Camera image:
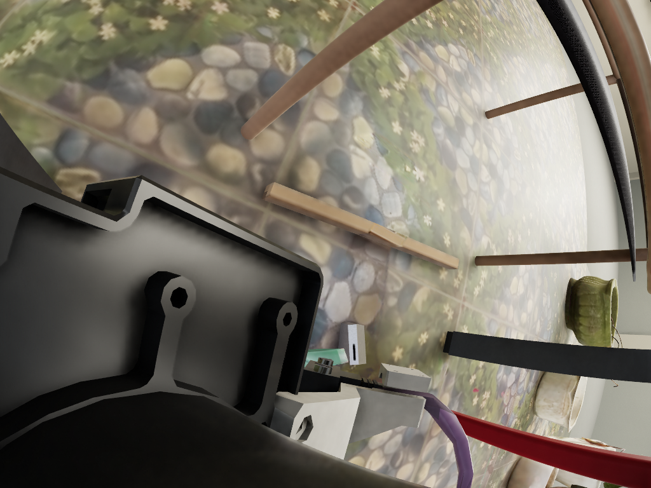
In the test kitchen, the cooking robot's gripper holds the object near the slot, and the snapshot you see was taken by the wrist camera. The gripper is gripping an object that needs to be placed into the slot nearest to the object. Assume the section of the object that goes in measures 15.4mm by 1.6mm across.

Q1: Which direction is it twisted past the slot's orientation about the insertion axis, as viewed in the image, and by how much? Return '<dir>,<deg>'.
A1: counterclockwise,16
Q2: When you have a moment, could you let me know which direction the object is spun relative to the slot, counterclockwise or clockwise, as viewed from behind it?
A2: Counterclockwise
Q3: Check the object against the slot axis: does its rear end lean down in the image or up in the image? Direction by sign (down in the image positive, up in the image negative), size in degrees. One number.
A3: 1
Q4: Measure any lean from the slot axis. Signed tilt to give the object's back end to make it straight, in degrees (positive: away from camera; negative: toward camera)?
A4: -4°
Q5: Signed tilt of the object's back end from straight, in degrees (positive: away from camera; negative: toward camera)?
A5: +4°
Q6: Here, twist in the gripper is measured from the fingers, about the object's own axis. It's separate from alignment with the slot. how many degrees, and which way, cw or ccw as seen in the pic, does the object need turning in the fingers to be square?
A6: 33° cw
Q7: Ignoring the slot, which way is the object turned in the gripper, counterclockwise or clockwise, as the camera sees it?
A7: It's turned counterclockwise in the gripper.
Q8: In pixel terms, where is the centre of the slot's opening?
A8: (354, 352)
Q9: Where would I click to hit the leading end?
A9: (345, 355)
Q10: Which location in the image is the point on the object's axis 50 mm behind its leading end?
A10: (322, 357)
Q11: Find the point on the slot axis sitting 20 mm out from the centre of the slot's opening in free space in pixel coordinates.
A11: (348, 352)
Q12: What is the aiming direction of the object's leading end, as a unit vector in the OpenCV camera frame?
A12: [0.45, 0.27, 0.85]
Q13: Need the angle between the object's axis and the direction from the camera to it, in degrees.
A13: 24°
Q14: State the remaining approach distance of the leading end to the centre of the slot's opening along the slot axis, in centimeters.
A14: Unclear at this size: about 1.80 to 5.50 cm. A closer look would help.
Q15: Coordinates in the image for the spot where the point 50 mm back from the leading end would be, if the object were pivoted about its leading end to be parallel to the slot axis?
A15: (326, 356)
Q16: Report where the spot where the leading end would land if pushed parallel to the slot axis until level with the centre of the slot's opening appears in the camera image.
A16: (354, 355)
